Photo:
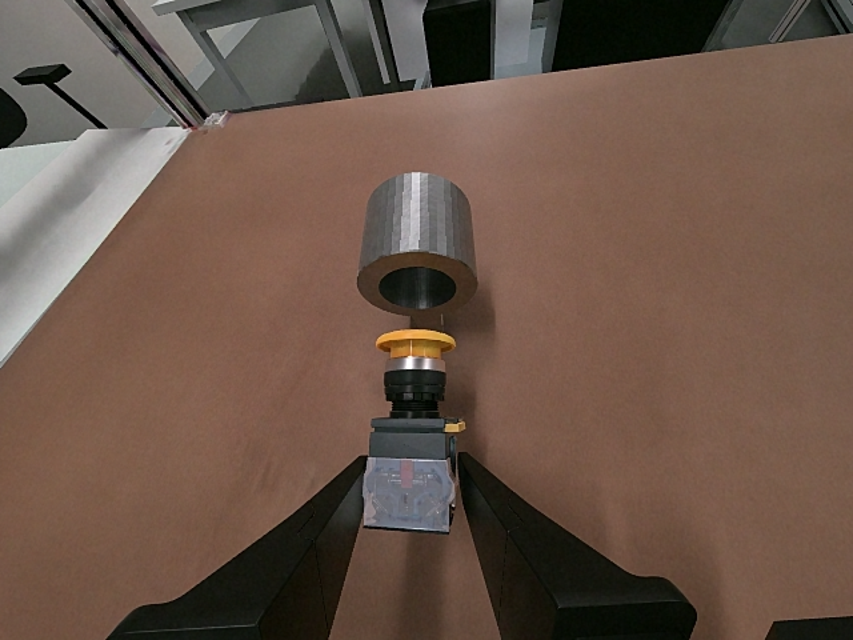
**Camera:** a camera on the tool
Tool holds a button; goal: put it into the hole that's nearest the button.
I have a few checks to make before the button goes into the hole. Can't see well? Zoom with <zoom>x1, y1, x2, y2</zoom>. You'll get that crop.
<zoom>190, 150, 620, 580</zoom>
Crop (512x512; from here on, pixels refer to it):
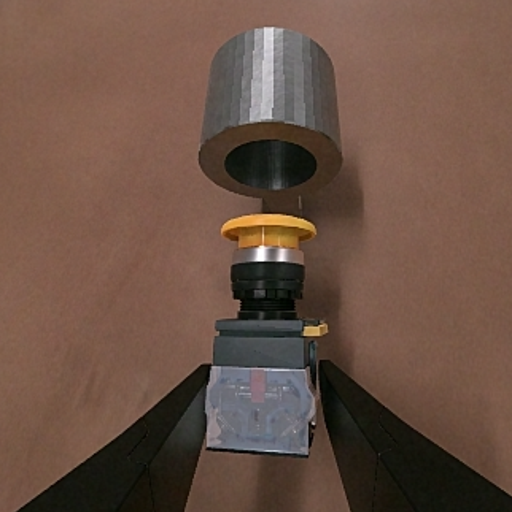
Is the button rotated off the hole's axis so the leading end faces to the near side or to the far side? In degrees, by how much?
Near side, 8°
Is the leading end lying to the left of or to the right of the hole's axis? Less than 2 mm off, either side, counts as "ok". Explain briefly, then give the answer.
Leading end at [268, 221], hole at [270, 167]
Gap along the axis ≈ 26.8 mm
Pushed straight in, it lands at [270, 167]
Its miss has a component of 0.8 px left
Scale that way ≈ 2.19 px/mm
Offset = 0.8 / 2.19 = 0.4 mm
Answer: ok
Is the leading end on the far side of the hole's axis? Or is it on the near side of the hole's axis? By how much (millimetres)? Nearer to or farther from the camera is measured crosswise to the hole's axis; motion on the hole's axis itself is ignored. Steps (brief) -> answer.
Leading end at [268, 221], hole at [270, 167]
Gap along the axis ≈ 26.8 mm
Pushed straight in, it lands at [270, 167]
Its miss has a component of 0.2 px to the far side
Scale that way ≈ 1.17 px/mm
Offset = 0.2 / 1.17 = 0.2 mm
Answer: Far side, 0.2 mm
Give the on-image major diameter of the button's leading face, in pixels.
79 px
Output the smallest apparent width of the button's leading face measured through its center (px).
20 px
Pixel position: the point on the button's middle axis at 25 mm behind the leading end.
[268, 282]
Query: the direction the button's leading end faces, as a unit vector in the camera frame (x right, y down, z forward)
[0.00, -0.95, 0.31]
